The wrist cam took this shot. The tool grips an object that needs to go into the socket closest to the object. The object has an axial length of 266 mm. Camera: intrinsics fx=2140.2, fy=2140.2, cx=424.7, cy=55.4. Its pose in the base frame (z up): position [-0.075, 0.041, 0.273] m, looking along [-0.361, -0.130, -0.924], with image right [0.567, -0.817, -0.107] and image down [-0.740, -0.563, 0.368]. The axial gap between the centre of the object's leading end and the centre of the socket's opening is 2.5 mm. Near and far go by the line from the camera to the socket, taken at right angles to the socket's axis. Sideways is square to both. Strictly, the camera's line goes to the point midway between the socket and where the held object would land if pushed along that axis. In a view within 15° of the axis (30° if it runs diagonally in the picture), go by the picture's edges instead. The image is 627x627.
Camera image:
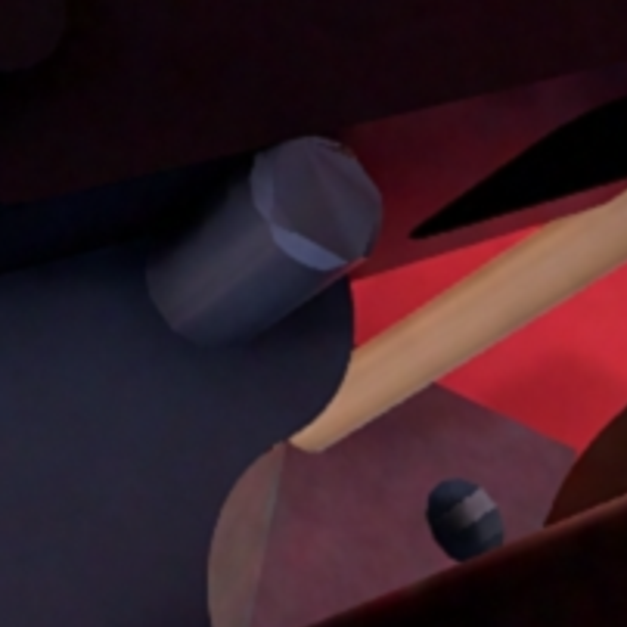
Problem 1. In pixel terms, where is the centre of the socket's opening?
(465, 522)
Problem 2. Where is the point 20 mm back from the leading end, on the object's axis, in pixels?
(412, 353)
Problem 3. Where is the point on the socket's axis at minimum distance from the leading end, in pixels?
(478, 513)
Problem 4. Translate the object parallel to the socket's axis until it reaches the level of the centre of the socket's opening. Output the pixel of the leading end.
(292, 432)
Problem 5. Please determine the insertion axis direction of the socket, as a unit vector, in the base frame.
[-0.93, 0.05, -0.36]
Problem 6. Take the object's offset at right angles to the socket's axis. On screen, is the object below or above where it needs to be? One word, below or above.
above
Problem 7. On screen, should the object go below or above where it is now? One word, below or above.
below
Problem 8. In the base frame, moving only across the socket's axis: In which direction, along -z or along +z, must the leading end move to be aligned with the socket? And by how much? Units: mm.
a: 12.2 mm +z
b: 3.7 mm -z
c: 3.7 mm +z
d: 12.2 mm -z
b
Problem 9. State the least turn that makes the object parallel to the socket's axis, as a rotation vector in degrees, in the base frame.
[-1, 3, 4]
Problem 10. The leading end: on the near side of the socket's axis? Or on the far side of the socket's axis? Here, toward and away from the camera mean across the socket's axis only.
near side
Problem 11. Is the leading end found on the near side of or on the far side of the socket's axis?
near side
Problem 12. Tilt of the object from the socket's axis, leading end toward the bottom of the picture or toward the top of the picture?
up
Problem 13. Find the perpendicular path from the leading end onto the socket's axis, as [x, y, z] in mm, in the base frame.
[0.2, -21.8, -3.7]
